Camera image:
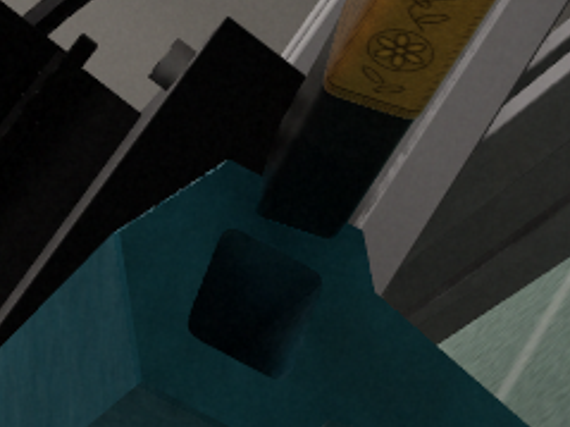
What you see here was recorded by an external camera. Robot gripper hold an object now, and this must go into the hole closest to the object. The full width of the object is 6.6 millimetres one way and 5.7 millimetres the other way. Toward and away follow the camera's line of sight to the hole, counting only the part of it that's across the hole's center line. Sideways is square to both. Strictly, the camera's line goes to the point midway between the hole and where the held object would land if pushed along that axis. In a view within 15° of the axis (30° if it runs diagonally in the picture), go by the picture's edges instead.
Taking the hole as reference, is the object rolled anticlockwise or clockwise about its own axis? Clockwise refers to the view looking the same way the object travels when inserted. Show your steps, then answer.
Across its leading end, its midline runs from (261, 174) to (347, 202)
Matched to the hole, that would run from (262, 170) to (345, 205)
So it's rolled about 6° anticlockwise
Answer: anticlockwise
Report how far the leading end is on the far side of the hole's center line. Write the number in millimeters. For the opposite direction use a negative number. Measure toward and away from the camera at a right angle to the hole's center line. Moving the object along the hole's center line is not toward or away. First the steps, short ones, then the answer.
Leading end at (304, 188), hole at (255, 303)
Gap along the axis ≈ 4.4 mm
Pushed straight in, it lands at (274, 214)
Its miss has a component of 73.1 px further from the camera
Scale that way ≈ 13.51 px/mm
Offset = 73.1 / 13.51 = 5.4 mm
Answer: 5.4
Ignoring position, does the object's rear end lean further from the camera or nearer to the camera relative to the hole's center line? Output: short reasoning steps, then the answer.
Leading end at (304, 188)
20 mm back along its center line: (392, 40)
If it were straight, that would be at (460, 50)
The difference has a component of 39.6 px nearer to the camera
At about 14.73 px/mm, that's 39.6 / 14.73 = 2.7 mm
Its rear end leans asin(2.7 / 20) = 8° that way, so its leading end points further from the camera
Answer: nearer
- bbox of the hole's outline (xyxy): [182, 222, 327, 386]
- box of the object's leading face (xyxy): [248, 130, 358, 247]
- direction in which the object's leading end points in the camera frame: [-0.07, 0.42, 0.90]
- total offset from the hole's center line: 6.4 mm
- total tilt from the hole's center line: 11°
